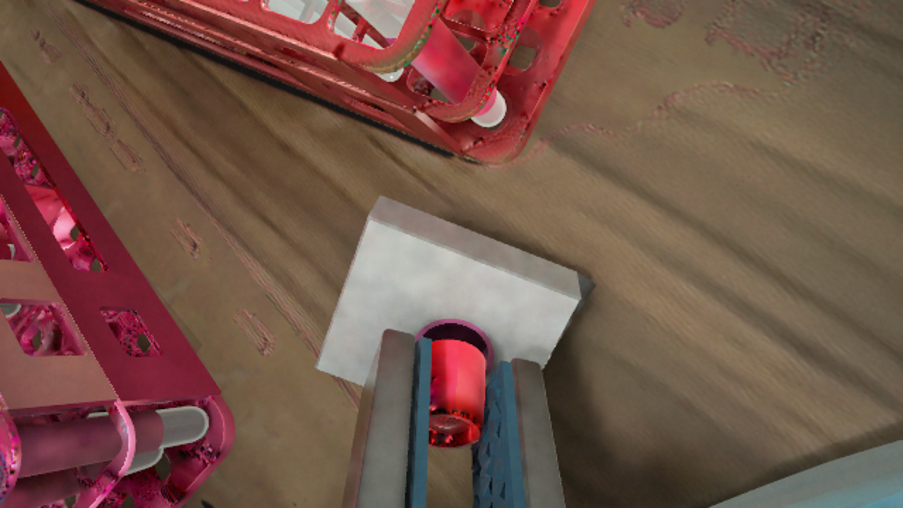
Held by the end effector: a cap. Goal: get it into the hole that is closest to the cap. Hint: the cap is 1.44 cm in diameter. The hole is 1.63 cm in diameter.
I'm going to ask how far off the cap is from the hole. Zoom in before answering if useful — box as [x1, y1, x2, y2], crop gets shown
[310, 210, 570, 470]
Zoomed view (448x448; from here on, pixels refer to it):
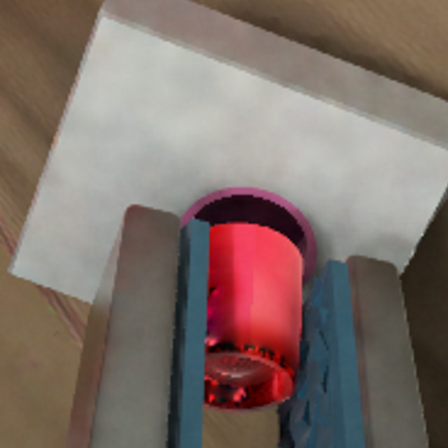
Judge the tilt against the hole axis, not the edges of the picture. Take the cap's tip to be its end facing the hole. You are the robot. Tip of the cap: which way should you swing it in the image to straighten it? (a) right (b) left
a
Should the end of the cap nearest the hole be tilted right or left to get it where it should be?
right
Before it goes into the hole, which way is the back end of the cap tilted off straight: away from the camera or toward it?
The back end is tilted 21° away from the camera.
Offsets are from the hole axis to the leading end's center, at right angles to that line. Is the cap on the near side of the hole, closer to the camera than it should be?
Yes
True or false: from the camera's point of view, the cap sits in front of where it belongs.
True
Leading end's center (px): (241, 259)
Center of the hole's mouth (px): (245, 249)
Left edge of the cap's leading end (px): (179, 253)
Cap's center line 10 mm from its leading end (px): (236, 332)
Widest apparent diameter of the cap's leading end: 122 px
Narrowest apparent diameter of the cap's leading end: 72 px
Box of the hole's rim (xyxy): [183, 195, 307, 301]
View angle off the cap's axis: 55 degrees
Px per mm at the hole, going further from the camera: 6.4
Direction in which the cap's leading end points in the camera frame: [0.05, -0.71, 0.70]
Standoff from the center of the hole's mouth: 13.4 mm
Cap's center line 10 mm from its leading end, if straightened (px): (232, 309)
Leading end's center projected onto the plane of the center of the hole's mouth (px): (250, 201)
